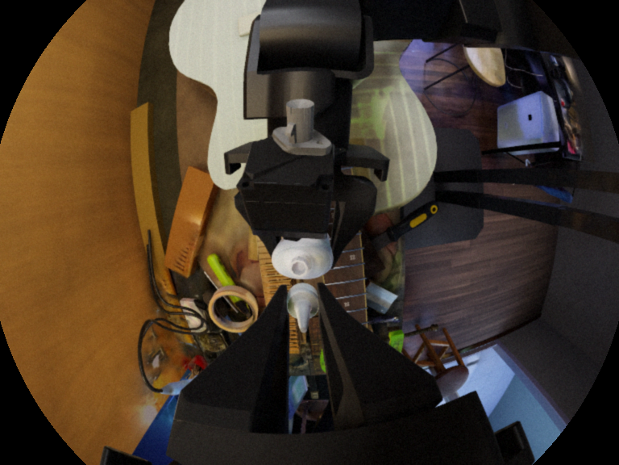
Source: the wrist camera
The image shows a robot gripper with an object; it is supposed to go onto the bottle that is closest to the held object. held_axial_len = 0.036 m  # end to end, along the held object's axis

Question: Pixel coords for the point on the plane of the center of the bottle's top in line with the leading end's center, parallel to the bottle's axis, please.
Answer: (306, 274)
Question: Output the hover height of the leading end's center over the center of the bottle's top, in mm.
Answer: 31 mm
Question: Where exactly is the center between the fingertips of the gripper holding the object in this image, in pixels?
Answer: (302, 292)
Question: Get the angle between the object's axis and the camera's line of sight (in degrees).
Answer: 20°
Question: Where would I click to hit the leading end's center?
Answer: (302, 297)
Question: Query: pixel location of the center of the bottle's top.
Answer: (298, 268)
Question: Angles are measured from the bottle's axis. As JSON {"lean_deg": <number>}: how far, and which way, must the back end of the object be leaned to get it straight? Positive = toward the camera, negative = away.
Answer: {"lean_deg": -9}
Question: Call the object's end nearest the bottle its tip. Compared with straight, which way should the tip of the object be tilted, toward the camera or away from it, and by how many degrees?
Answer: Toward the camera, 9°
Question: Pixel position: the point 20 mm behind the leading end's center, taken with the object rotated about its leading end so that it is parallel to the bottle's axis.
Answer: (299, 319)
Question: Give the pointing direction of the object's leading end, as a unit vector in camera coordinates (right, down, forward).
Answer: [-0.04, -0.06, 1.00]
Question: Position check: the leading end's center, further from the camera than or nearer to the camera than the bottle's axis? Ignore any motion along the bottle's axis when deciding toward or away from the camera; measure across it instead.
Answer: further
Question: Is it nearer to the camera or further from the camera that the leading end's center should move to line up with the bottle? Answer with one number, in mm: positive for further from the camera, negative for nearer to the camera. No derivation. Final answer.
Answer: -3
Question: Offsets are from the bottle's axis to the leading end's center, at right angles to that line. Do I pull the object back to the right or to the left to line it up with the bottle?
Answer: left
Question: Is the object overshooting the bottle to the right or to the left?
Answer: right
